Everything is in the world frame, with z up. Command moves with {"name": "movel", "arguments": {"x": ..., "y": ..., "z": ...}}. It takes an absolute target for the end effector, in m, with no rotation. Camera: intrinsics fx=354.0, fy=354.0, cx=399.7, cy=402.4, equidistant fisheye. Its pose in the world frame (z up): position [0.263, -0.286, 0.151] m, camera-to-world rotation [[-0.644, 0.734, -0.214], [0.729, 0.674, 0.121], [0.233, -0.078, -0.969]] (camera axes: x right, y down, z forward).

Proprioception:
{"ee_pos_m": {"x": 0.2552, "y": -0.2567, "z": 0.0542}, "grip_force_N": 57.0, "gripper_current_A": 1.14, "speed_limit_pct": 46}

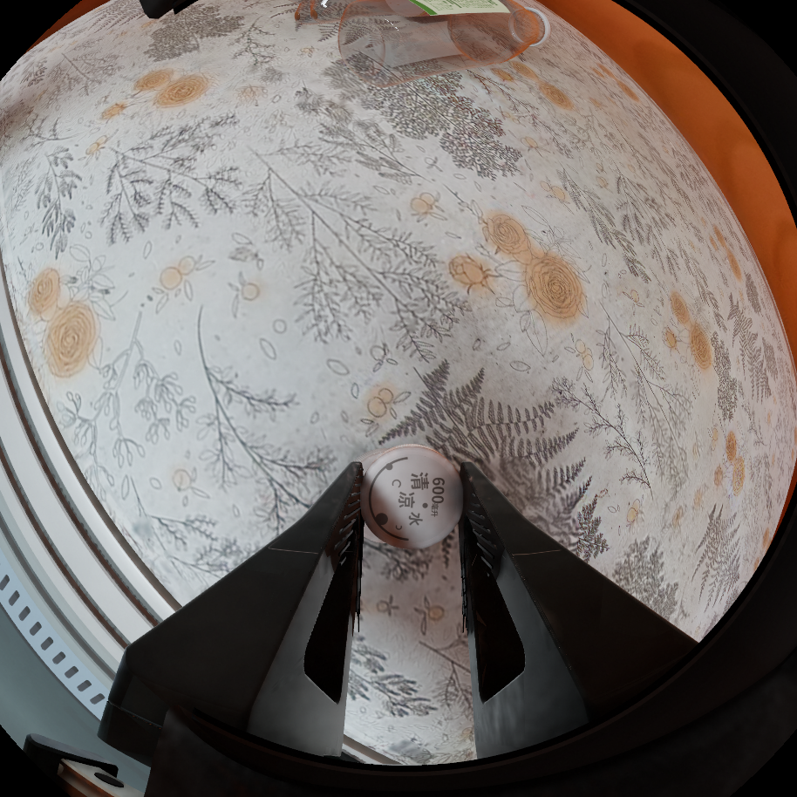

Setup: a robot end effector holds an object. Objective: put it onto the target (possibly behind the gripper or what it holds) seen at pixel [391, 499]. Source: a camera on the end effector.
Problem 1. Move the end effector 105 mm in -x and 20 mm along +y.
{"name": "movel", "arguments": {"x": 0.1502, "y": -0.2367, "z": 0.0542}}

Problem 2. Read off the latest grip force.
57.0 N

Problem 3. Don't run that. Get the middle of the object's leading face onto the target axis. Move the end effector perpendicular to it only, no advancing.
{"name": "movel", "arguments": {"x": 0.2611, "y": -0.2501, "z": 0.0542}}
